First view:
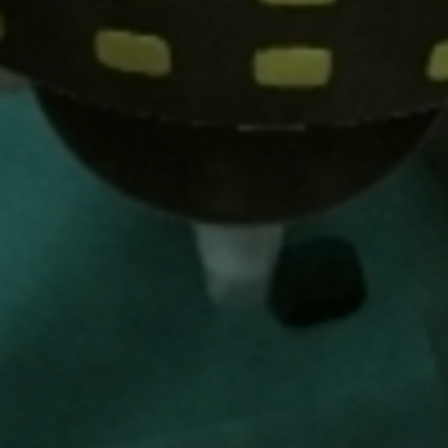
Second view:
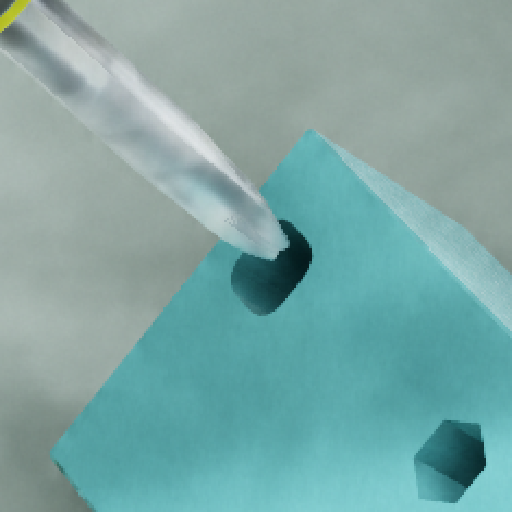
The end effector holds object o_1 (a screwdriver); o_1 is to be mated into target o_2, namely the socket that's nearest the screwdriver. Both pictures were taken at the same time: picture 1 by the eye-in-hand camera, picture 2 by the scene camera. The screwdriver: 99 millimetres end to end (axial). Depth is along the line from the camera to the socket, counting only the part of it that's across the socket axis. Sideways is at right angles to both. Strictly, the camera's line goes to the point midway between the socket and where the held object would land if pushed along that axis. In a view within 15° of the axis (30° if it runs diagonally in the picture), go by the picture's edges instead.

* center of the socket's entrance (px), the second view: [271, 267]
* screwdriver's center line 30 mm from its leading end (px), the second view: [39, 30]
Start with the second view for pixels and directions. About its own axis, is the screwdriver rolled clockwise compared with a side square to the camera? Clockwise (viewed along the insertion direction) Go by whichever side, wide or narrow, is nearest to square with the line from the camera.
yes
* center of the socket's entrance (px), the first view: [314, 281]
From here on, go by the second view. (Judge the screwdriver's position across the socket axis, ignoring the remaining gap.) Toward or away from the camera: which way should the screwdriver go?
Away from the camera
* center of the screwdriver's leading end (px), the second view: [277, 246]
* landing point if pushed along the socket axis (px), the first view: [251, 328]
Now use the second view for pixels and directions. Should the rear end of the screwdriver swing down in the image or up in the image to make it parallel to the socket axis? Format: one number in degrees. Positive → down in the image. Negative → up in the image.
9.1
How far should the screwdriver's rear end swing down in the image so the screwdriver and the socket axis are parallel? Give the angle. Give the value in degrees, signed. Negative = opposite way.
9.1
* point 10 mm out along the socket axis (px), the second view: [194, 220]
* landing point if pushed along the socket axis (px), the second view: [323, 275]
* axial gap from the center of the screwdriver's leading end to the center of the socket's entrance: 6.1 mm
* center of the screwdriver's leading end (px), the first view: [237, 295]
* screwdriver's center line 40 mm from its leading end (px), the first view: [240, 45]
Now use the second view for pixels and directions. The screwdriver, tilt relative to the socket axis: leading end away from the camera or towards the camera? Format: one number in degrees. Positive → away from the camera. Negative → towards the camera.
-7.6
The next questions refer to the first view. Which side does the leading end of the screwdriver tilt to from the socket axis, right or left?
left
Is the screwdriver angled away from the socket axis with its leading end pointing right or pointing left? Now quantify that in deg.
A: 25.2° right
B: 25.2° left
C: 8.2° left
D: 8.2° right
C
